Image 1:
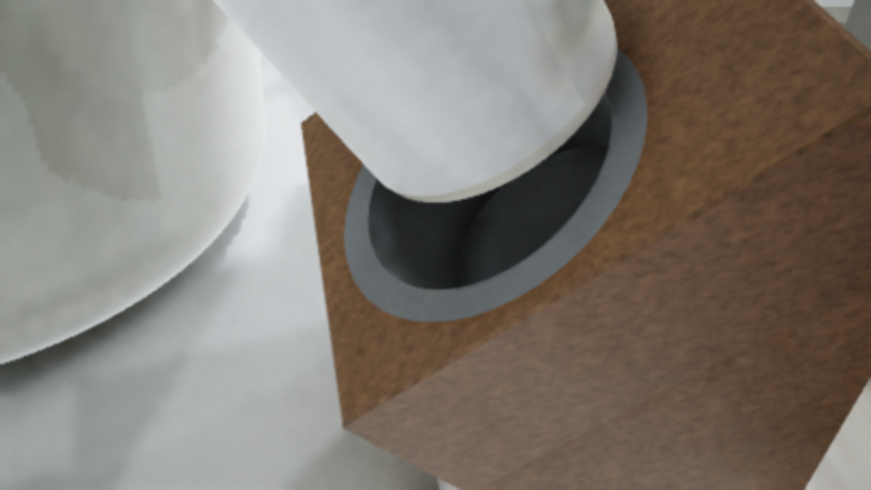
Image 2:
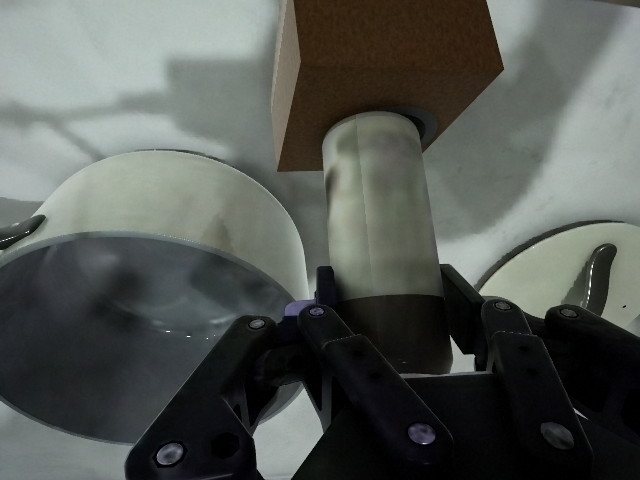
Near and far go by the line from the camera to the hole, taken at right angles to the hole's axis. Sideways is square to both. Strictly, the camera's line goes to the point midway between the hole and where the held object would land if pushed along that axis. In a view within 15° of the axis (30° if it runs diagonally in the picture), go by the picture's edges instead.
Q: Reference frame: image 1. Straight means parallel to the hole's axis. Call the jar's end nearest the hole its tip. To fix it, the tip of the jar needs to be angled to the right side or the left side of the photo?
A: It needs to be angled to the right side.
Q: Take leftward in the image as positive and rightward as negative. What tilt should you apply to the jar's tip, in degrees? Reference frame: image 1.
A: -4°
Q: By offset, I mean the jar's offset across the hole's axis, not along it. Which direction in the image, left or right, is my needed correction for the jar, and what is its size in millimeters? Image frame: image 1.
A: Left, 8.8 mm
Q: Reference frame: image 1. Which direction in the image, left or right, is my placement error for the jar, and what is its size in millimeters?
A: Right, 8.8 mm
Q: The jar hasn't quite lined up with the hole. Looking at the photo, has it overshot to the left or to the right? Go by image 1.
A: It has overshot to the right.
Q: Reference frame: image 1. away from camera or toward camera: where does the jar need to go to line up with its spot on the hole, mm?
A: toward camera, 5.8 mm
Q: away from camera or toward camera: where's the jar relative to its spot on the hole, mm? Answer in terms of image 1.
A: away from camera, 5.8 mm
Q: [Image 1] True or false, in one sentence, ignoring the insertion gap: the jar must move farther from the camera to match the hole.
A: False, it must not move farther from the camera.
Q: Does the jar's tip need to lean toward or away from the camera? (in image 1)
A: It needs to lean away from the camera.
